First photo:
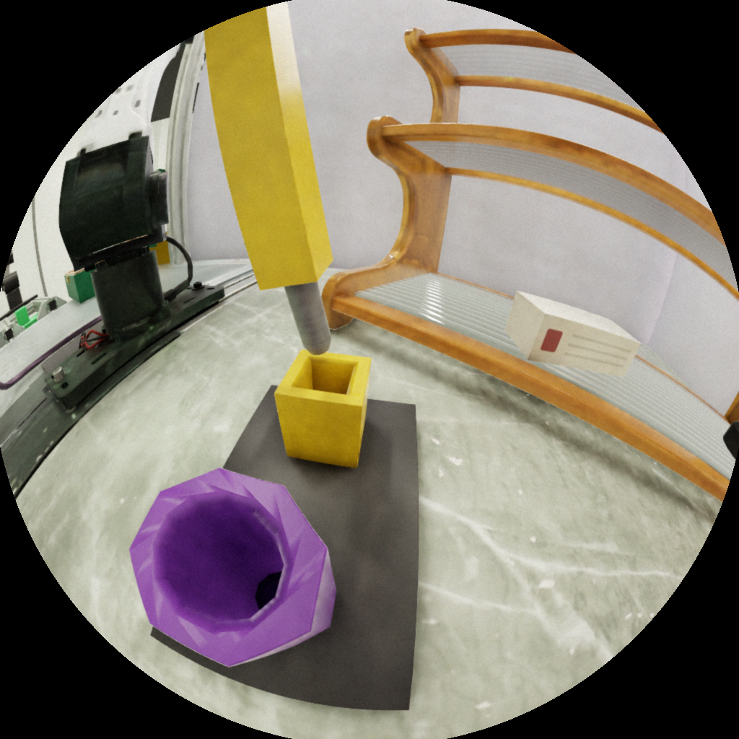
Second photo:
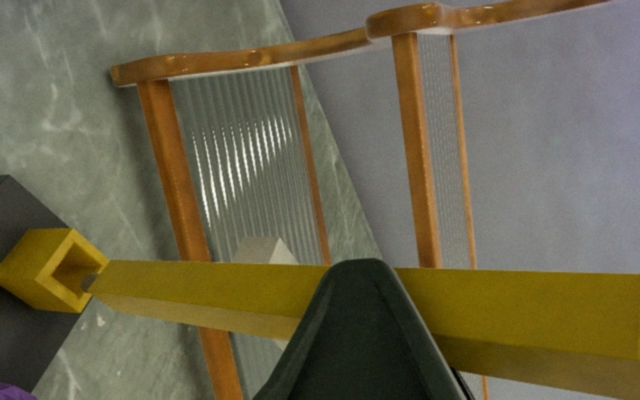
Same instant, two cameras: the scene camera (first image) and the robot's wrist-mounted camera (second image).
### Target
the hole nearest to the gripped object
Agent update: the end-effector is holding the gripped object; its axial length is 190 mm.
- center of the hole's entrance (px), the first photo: x=327, y=373
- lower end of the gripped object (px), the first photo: x=319, y=349
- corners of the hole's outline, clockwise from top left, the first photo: x=309, y=356, x=357, y=362, x=348, y=393, x=293, y=385
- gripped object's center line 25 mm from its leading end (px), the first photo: x=295, y=262
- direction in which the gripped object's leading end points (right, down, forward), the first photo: [0.13, 0.75, 0.65]
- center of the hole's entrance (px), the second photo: x=76, y=270
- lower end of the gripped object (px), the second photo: x=87, y=282
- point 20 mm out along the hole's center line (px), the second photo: x=109, y=272
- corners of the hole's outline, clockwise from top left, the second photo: x=74, y=242, x=101, y=265, x=79, y=298, x=50, y=276
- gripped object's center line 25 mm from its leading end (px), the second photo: x=117, y=285
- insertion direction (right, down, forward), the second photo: [-0.90, 0.04, 0.44]
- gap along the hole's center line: 12 mm
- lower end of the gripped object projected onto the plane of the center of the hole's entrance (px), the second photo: x=67, y=281
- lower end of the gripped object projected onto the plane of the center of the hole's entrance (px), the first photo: x=320, y=384
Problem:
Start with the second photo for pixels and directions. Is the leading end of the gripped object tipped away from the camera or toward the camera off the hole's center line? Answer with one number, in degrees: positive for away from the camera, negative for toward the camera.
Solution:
14
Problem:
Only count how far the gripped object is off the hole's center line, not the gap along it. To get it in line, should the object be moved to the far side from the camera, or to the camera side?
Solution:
To the far side from the camera, 4 mm.
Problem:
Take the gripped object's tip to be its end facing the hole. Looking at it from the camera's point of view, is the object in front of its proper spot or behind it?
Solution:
front
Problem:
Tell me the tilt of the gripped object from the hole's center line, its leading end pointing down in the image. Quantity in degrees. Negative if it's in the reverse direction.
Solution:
-1
